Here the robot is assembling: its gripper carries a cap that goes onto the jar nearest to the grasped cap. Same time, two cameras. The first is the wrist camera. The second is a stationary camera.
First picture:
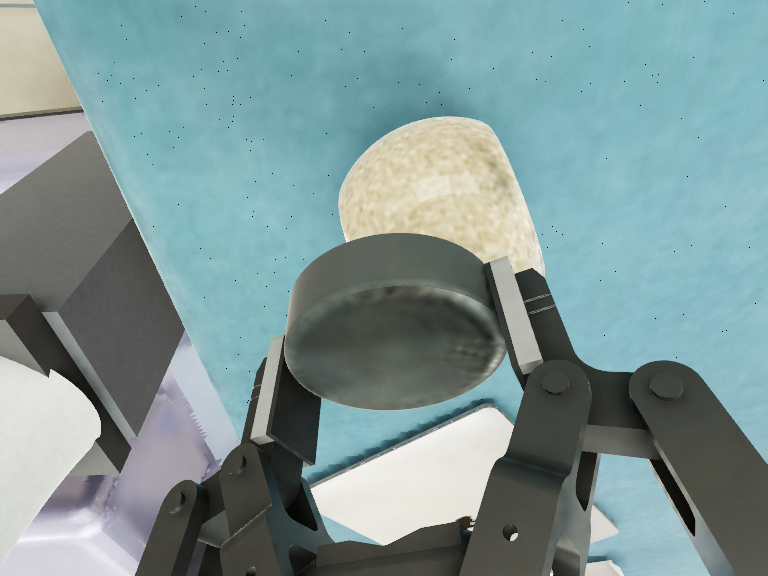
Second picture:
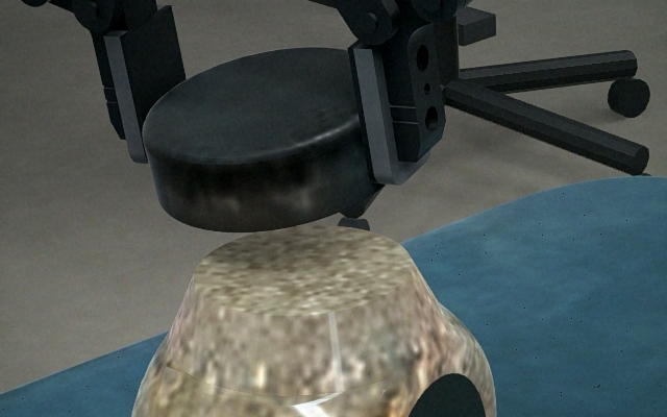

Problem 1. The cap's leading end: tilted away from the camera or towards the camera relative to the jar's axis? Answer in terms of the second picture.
Away
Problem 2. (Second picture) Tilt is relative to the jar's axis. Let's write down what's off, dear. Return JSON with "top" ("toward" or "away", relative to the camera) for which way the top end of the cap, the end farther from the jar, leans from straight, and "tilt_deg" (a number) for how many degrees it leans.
{"top": "toward", "tilt_deg": 6}
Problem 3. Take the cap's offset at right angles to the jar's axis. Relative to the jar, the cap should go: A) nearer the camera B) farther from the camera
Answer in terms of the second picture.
A
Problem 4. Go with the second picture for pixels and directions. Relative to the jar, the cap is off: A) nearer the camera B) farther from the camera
B
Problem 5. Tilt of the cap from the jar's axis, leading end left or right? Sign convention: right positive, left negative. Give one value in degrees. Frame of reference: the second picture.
7
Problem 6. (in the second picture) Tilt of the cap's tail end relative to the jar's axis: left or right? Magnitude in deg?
Left, 7 degrees
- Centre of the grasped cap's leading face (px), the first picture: [393, 309]
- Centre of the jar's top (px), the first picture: [460, 304]
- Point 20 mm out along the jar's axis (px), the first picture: [471, 344]
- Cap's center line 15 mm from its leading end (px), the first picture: [396, 348]
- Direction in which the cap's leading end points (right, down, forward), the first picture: [-0.05, -0.74, 0.67]
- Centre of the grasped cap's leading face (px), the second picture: [282, 168]
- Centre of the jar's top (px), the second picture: [302, 268]
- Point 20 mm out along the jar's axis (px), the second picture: [296, 193]
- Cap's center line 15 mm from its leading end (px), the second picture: [270, 116]
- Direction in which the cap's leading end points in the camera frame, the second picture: [0.18, 0.86, 0.47]
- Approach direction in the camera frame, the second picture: [0.06, 0.92, 0.38]
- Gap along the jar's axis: 16 mm
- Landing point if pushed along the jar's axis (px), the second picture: [286, 224]
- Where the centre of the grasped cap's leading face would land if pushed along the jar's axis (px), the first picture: [391, 279]
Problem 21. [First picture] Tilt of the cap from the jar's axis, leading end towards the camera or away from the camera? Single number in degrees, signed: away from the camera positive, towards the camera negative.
-9
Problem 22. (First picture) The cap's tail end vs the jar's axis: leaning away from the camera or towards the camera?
Away
